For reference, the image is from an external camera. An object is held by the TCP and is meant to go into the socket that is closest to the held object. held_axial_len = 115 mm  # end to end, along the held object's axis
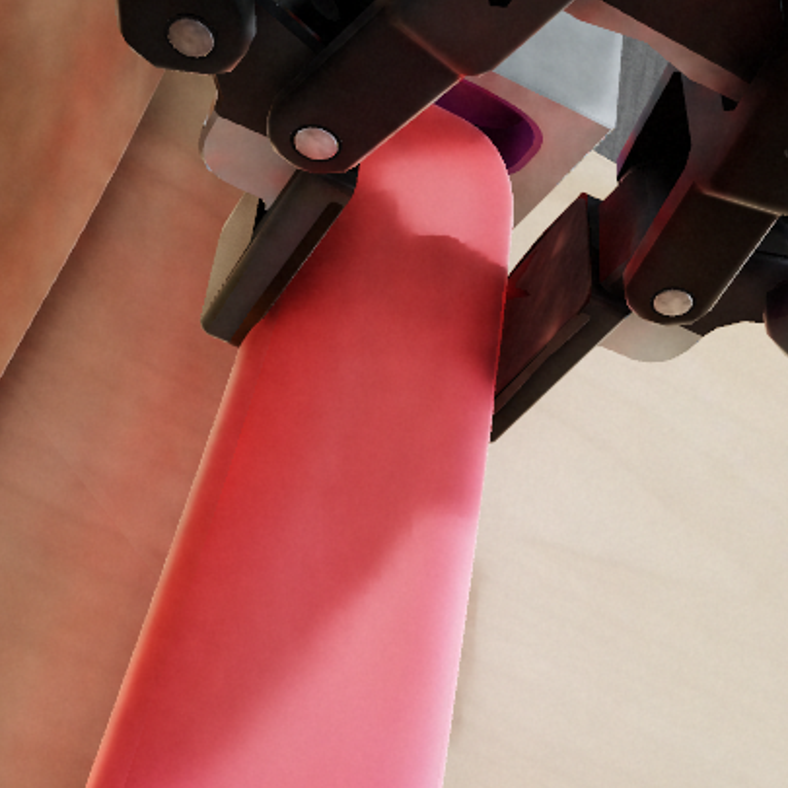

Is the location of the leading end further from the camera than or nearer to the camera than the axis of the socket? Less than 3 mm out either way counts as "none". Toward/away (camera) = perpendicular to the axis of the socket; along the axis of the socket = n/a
none
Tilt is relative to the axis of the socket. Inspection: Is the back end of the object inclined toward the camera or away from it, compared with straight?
The back end is inclined 4.7° away from the camera.
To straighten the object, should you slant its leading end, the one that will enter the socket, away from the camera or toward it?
away
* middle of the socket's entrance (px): (433, 113)
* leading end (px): (421, 118)
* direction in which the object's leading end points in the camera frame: [0.18, -0.81, 0.56]
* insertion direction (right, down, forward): [0.17, -0.76, 0.63]
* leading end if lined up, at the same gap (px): (431, 123)
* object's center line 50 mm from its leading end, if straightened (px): (361, 367)
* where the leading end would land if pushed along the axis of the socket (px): (423, 108)
